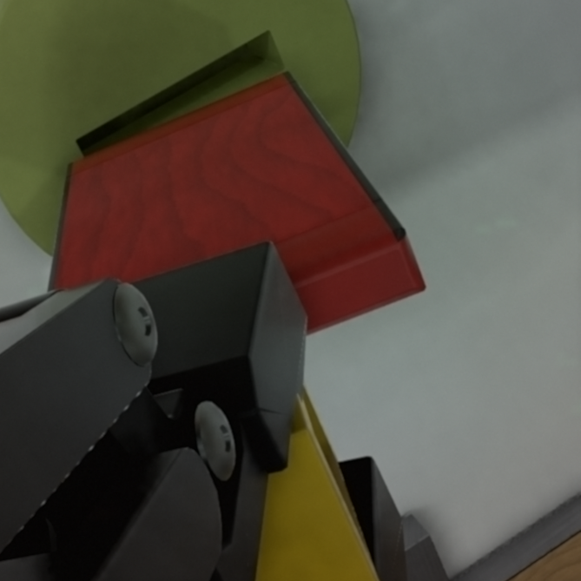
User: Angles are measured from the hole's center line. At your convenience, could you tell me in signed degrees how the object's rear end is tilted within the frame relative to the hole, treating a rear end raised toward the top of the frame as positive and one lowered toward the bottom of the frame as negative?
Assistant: -2.6°
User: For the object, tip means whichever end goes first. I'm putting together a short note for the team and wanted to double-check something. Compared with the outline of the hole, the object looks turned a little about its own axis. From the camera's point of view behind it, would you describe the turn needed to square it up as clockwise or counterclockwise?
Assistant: Counterclockwise
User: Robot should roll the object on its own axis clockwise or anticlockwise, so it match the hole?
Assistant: anticlockwise
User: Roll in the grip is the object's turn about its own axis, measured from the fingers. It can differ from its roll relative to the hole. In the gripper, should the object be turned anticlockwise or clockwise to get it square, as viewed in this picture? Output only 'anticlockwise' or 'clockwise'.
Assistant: anticlockwise
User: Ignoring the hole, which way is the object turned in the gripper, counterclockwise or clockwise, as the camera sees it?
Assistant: It's turned clockwise in the gripper.
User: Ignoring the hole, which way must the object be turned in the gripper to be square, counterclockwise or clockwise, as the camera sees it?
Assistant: It must be turned counterclockwise in the gripper.
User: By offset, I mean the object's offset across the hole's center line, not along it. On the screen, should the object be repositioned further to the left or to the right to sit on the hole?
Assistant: It should be repositioned further to the right.
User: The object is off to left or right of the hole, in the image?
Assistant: Left
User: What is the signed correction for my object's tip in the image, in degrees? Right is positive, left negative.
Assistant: -16.4°
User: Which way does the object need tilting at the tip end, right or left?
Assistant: Left
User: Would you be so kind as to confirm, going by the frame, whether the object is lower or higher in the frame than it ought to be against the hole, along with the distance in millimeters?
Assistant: Lower, 2.9 mm
